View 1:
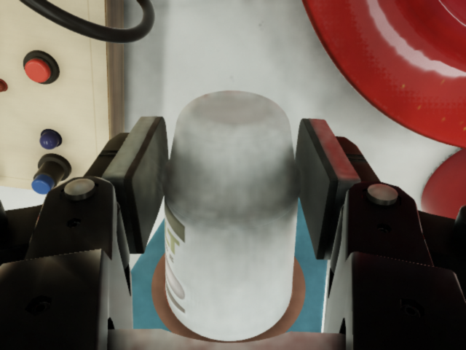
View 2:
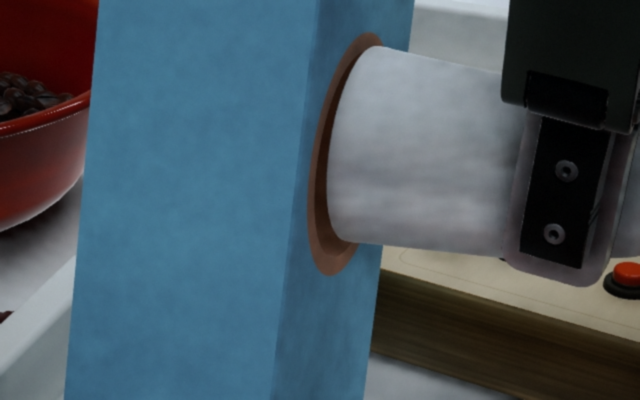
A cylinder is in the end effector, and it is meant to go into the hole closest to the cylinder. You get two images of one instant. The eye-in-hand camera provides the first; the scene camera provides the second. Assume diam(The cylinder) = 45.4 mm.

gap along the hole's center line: 2 mm
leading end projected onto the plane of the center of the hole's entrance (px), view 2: (351, 142)
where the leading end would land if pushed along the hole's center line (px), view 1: (228, 285)
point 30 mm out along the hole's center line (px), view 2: (476, 177)
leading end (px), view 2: (360, 143)
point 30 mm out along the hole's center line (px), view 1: (229, 219)
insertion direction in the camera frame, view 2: [-0.93, -0.18, 0.31]
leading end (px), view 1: (228, 281)
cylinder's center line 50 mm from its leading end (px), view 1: (232, 171)
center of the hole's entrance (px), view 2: (351, 154)
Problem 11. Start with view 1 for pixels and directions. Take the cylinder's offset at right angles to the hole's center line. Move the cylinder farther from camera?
Yes
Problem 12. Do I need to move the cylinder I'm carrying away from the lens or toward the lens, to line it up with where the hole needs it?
I need to move it away from the lens.
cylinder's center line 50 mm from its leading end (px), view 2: (574, 179)
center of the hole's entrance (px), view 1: (228, 278)
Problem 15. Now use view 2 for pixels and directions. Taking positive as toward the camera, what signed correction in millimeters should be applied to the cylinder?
-1 mm
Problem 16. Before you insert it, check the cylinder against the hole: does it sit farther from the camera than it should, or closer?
Closer
